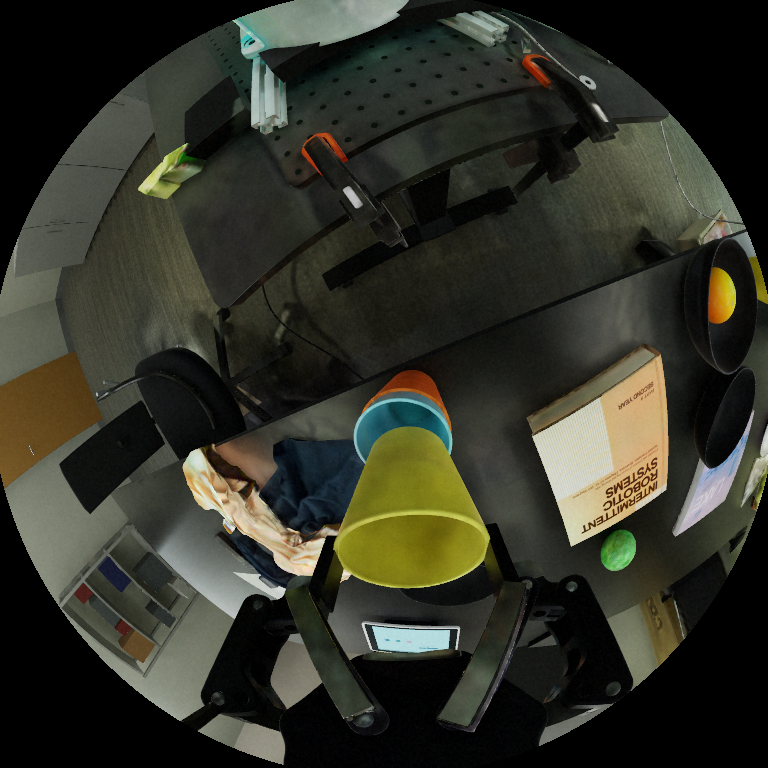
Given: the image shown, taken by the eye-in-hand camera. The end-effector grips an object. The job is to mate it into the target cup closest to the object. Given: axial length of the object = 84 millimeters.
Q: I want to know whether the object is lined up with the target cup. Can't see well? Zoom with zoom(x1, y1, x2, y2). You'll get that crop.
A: zoom(320, 370, 570, 620)
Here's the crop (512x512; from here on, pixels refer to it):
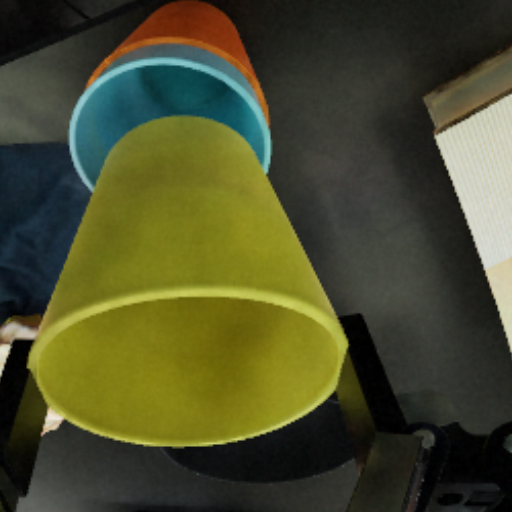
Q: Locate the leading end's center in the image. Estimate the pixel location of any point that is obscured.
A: [180, 178]
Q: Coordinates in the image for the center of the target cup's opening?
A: [167, 151]
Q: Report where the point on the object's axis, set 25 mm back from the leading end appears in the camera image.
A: [183, 227]
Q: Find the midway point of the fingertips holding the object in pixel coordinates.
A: [188, 335]
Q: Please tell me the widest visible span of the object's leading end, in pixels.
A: 156
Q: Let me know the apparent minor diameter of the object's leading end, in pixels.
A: 120
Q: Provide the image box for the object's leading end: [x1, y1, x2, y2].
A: [103, 113, 258, 233]
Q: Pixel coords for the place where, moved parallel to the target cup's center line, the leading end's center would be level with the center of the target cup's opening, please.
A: [185, 152]
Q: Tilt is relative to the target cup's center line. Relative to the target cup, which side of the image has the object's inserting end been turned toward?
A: Left
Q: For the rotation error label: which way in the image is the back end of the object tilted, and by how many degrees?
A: Right, 8°
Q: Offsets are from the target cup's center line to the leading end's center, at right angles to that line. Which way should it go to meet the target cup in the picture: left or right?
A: Left
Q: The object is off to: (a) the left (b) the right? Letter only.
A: b
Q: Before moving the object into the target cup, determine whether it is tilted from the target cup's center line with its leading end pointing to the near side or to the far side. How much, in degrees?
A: 1° to the near side
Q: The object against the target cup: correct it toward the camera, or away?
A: away
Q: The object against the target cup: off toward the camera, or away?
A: toward the camera
